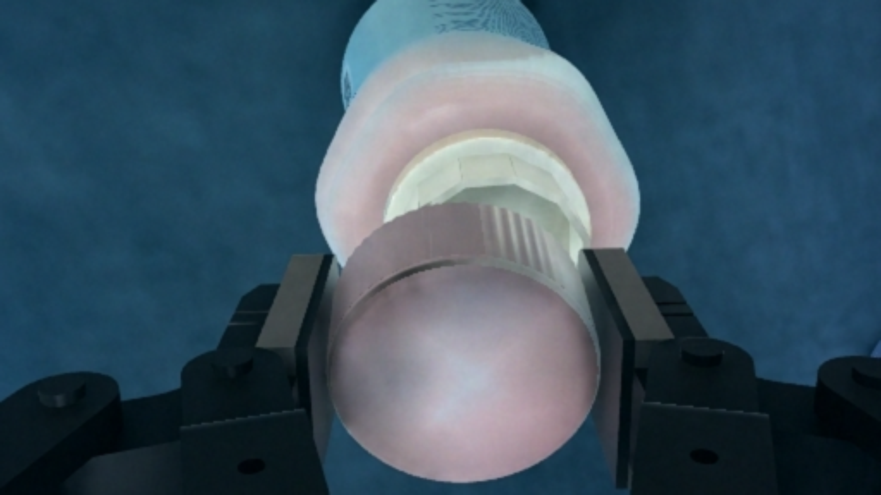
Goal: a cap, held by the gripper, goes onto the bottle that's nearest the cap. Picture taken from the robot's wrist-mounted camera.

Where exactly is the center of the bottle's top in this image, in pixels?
[494, 270]
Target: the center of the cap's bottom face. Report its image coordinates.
[458, 314]
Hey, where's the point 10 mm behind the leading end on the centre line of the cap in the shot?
[461, 350]
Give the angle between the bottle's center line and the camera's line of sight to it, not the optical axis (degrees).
23
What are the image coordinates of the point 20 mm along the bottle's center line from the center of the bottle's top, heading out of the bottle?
[505, 319]
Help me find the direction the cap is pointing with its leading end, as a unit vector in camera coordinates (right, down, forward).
[-0.02, -0.48, 0.88]
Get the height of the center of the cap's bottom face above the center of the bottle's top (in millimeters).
15.2
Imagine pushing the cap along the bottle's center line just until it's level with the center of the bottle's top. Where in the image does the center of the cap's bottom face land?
[454, 277]
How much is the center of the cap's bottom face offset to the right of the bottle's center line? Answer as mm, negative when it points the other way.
-7.1
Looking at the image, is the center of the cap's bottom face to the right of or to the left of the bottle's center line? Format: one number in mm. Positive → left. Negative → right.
+7.1
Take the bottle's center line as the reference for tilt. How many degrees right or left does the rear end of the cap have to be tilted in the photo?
2° right.
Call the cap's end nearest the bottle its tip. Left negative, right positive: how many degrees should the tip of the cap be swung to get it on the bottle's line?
-2°
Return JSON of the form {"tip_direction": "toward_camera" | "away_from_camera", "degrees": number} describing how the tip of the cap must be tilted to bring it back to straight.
{"tip_direction": "away_from_camera", "degrees": 7}
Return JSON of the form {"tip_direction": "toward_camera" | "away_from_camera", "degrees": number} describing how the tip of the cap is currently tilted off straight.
{"tip_direction": "toward_camera", "degrees": 7}
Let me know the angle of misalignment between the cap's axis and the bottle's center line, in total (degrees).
8
